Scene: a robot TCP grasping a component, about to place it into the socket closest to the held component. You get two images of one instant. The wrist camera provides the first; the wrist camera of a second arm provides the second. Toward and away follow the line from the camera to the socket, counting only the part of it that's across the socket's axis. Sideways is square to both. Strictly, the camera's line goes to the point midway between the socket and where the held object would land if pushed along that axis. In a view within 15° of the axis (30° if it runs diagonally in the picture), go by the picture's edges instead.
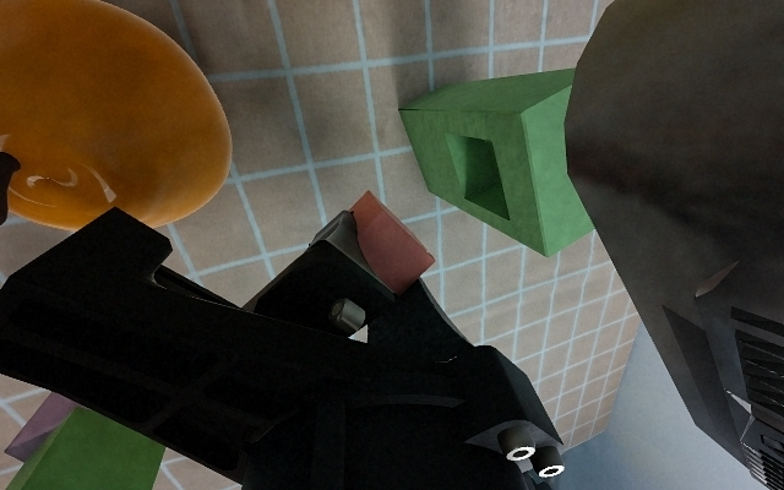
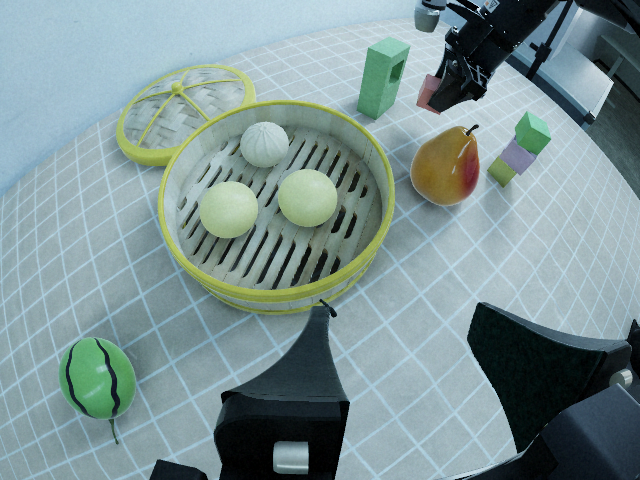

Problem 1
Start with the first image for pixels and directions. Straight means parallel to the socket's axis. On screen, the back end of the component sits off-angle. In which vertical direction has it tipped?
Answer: Down

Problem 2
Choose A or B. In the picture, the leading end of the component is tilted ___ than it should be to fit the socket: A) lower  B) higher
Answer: B

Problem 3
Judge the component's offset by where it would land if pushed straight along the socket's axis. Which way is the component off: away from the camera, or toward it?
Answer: away

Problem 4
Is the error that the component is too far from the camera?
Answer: Yes

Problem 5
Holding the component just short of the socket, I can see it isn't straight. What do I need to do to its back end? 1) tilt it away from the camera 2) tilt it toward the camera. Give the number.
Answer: 2

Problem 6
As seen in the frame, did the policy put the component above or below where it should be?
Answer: Below
